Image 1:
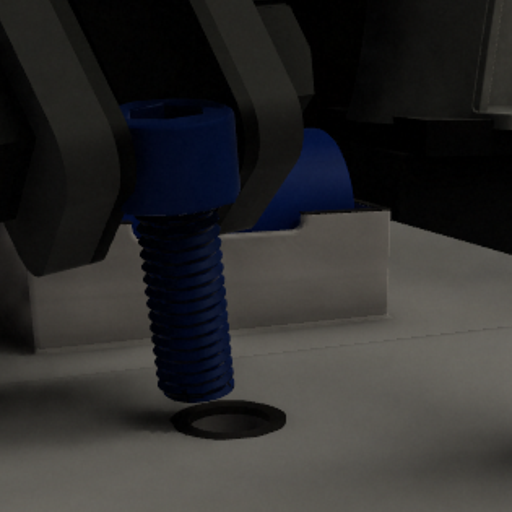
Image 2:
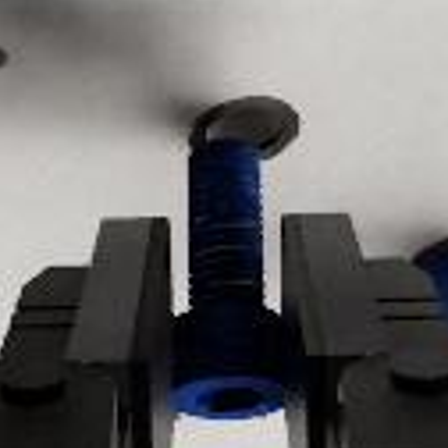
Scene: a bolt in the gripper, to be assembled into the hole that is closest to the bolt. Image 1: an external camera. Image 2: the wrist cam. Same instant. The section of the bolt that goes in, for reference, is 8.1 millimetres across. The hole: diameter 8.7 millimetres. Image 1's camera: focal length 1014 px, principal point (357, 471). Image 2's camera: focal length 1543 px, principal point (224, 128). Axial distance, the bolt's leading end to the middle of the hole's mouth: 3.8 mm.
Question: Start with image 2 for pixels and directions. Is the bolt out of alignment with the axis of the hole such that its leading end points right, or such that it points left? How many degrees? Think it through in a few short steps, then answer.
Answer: Leading end at (223, 154)
20 mm back along its center line: (227, 323)
If it were straight, that would be at (252, 311)
The difference has a component of 26.1 px left
At about 9.74 px/mm, that's 26.1 / 9.74 = 2.7 mm
Its rear end leans asin(2.7 / 20) = 8° that way, so its leading end points right
=> 8° right
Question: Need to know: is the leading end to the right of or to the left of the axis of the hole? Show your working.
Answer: Leading end at (223, 154), hole at (245, 132)
Gap along the axis ≈ 3.8 mm
Pushed straight in, it lands at (218, 127)
Its miss has a component of 25.0 px left
Scale that way ≈ 8.95 px/mm
Offset = 25.0 / 8.95 = 2.8 mm
=> left
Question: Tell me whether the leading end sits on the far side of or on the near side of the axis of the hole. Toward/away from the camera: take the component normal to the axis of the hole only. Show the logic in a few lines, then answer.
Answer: Image 2: leading end at (223, 154), hole at (245, 132)
Image 1: leading end at (196, 386), hole at (229, 418)
Let g be the gap along the axis, d the offset away from image 2's camera, and s the offset to the right in image 2
s ≈ -2.8 mm
In image 2 it looks 1.9 mm out along the axis: 0.81 g + 0.59 d + 0.01 s = 1.9
In image 1 it looks 3.6 mm out along the axis: 0.95 g - 0.27 d + 0.19 s = 3.6
Solving: g = 3.8 mm, d = -1.9 mm
=> near side
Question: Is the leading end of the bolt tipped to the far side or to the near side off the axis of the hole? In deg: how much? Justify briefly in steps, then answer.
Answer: If it were straight, the bolt would be seen about 55° from end-on
It's seen about 60° from end-on
Its rear end leans 60 - 55 = 5° to the far side, so its leading end points to the near side
=> 5° to the near side
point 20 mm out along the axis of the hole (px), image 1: (223, 232)
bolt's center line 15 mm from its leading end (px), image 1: (181, 251)
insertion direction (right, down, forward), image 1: [-0.02, 0.93, 0.37]
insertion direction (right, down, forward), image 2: [-0.15, -0.79, 0.59]
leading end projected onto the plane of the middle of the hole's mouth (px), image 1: (198, 419)
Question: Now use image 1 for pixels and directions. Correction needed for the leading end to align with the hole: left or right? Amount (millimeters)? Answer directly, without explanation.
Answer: 3.4 mm right
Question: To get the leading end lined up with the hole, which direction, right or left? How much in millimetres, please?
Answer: 3.4 mm right
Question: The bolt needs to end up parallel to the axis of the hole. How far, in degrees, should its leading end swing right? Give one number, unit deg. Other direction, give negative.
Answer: -3
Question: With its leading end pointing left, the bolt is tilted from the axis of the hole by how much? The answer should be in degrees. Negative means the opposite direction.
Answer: -3
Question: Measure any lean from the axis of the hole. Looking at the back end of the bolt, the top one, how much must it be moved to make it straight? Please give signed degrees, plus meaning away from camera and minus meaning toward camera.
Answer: +9°
